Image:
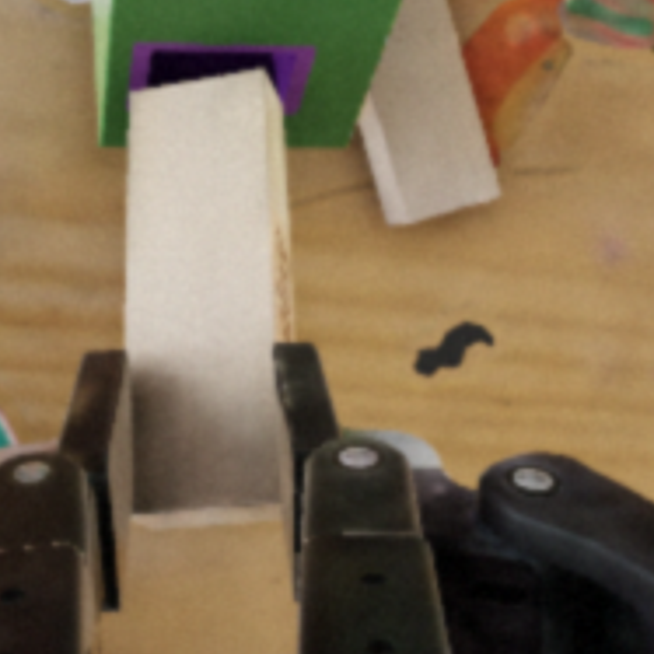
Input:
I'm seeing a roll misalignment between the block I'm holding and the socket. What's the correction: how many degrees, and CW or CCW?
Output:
25° CW
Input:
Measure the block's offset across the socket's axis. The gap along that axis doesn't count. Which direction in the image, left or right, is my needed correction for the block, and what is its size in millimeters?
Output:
Right, 2.7 mm
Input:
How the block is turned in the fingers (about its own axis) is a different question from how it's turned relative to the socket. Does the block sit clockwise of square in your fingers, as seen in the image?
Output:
No
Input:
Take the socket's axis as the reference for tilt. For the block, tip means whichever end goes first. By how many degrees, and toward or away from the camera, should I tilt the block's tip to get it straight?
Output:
9 degrees, away from the camera.
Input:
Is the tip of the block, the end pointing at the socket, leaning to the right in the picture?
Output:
Yes
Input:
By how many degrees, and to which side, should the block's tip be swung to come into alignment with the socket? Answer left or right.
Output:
5 degrees, left
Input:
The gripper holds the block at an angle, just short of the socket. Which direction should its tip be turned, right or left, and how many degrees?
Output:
Left, 5 degrees
